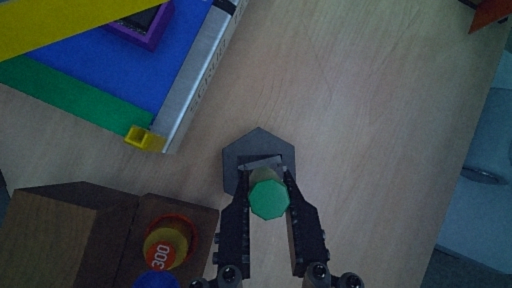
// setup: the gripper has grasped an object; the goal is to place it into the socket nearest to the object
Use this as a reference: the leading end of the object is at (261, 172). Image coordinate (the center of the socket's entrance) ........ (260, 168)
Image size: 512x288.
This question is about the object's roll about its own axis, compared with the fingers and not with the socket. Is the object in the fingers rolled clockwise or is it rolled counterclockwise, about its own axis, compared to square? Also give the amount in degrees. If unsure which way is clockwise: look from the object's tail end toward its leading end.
12.9° counterclockwise
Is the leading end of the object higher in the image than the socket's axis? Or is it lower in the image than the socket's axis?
Lower
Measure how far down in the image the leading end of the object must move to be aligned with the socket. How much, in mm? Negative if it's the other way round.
-3.7
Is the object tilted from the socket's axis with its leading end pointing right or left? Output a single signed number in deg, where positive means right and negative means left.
7.5
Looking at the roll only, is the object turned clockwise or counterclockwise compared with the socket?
Counterclockwise
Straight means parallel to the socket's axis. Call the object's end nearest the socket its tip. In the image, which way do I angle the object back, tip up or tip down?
Tip down
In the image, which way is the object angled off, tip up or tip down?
Tip up
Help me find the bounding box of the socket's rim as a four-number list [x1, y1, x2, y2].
[237, 153, 283, 183]
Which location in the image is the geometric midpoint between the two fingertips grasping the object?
(265, 171)
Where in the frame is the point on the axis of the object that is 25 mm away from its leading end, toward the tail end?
(262, 176)
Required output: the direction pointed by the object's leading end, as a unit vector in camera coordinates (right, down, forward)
[-0.02, -0.01, 1.00]
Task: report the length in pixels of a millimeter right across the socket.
1.0
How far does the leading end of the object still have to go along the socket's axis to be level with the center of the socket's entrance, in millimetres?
Hard to tell when looking along the axis: roughly 0 to 9 mm. A look from the side would settle it.
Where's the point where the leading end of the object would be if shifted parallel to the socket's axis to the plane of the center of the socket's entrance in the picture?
(260, 172)
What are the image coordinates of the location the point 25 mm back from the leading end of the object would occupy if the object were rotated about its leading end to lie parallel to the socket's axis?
(266, 174)
